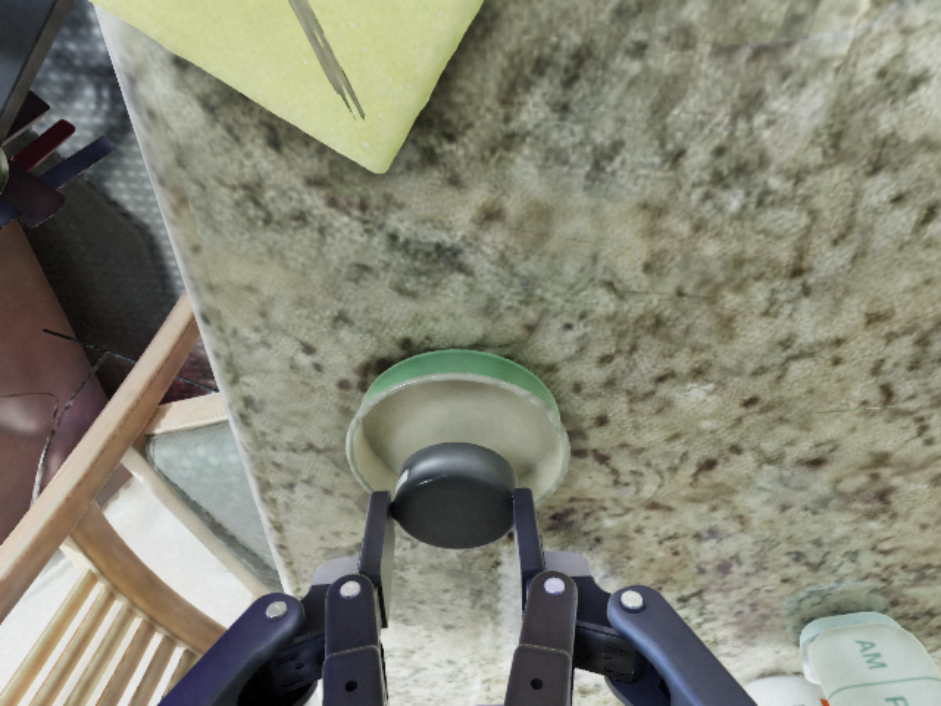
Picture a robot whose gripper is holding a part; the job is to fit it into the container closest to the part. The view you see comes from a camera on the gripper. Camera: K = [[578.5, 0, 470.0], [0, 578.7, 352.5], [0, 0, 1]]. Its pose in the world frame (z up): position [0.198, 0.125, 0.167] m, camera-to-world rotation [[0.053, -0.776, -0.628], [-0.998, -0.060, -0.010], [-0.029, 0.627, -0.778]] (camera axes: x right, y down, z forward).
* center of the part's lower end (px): (457,481)
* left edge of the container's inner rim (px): (351,454)
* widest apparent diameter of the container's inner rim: 212 px
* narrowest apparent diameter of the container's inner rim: 141 px
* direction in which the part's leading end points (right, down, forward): [0.01, -0.63, 0.78]
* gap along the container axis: 2.3 mm
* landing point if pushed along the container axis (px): (457,476)

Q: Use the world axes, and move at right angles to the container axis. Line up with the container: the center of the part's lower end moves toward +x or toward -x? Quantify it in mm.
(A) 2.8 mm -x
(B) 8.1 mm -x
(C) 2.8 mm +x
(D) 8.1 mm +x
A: D

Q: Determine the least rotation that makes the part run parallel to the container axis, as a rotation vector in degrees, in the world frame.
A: [-1, 0, 0]

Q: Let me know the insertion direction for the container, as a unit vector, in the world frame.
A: [0.00, 0.00, -1.00]

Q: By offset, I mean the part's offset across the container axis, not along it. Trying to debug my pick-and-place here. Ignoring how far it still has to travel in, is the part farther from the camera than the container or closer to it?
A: Farther
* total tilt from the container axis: 1°
